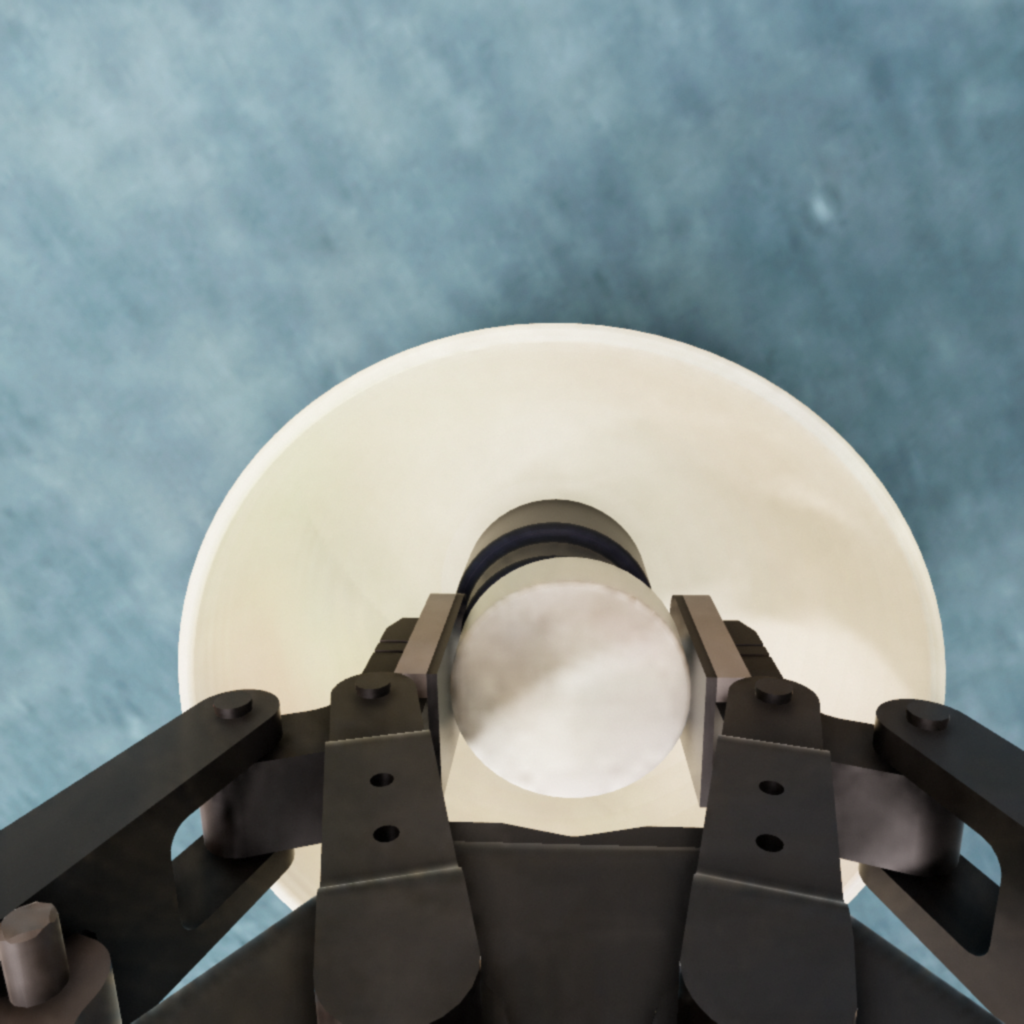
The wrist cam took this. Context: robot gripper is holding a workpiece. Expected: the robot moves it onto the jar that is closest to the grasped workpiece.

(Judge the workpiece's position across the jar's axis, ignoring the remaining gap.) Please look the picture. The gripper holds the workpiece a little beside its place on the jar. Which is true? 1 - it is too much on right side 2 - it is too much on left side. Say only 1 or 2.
1
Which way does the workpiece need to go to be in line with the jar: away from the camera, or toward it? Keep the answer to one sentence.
It needs to go toward the camera.
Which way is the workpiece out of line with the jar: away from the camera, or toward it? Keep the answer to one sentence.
It is out of line away from the camera.
